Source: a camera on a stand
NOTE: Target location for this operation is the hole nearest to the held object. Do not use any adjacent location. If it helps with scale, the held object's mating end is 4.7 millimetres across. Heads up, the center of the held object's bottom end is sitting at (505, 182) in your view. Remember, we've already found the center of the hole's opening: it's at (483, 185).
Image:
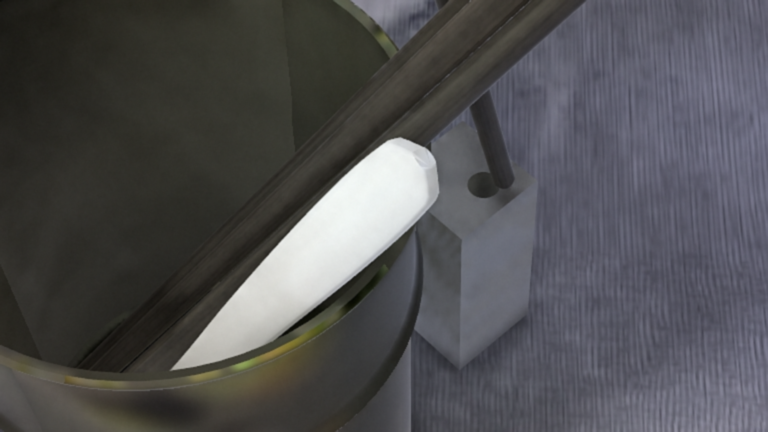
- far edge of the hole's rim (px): (484, 171)
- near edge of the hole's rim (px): (483, 198)
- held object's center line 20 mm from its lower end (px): (486, 121)
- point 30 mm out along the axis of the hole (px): (487, 86)
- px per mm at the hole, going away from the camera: 4.1
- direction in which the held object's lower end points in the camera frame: [0.23, 0.56, 0.79]
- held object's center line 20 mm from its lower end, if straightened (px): (508, 118)
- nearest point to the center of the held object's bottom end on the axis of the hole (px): (483, 181)
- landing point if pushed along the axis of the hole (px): (504, 186)
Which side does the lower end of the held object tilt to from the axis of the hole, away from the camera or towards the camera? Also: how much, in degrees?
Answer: away, 1°
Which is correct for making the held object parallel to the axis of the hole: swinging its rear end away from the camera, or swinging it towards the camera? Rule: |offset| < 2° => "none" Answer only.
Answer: none
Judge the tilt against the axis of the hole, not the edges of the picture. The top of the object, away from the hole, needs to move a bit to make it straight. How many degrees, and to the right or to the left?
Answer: 12° to the right
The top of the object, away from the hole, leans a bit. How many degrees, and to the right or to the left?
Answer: 12° to the left
